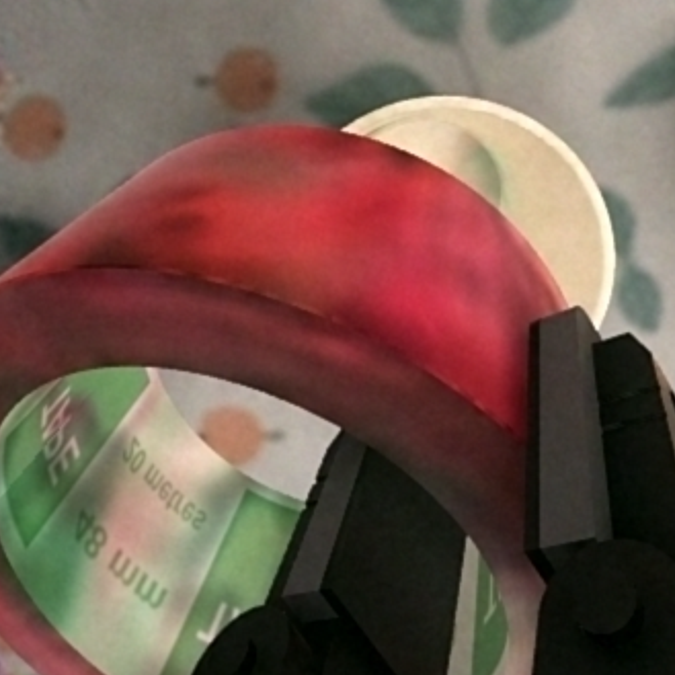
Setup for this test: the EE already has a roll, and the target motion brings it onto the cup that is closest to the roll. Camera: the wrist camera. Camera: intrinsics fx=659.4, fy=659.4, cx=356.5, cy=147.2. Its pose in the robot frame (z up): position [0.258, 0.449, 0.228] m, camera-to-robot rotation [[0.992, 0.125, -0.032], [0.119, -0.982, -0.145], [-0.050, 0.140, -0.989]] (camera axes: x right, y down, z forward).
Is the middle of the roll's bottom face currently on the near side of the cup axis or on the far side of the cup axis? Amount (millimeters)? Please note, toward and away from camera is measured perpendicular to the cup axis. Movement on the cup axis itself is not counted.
16.0 mm to the far side
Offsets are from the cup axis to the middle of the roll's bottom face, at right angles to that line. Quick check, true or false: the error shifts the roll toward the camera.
False
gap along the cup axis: 19.5 mm
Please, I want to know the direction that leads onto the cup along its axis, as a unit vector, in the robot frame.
[0.00, 0.00, -1.00]
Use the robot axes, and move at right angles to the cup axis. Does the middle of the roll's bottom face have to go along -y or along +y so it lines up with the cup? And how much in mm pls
18.6 mm +y
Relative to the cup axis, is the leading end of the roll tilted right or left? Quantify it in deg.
11 degrees right
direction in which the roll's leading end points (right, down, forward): [0.25, -0.36, 0.90]
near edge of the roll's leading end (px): (298, 123)
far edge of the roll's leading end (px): (332, 552)
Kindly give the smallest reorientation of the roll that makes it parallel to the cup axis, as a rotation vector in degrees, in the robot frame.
[-15, 10, 0]
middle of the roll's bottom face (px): (317, 369)
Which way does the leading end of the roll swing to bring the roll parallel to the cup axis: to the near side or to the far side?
far side
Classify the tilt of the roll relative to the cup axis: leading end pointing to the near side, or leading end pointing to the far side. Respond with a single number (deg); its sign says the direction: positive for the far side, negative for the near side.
-14
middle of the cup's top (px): (443, 267)
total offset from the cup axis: 30.9 mm
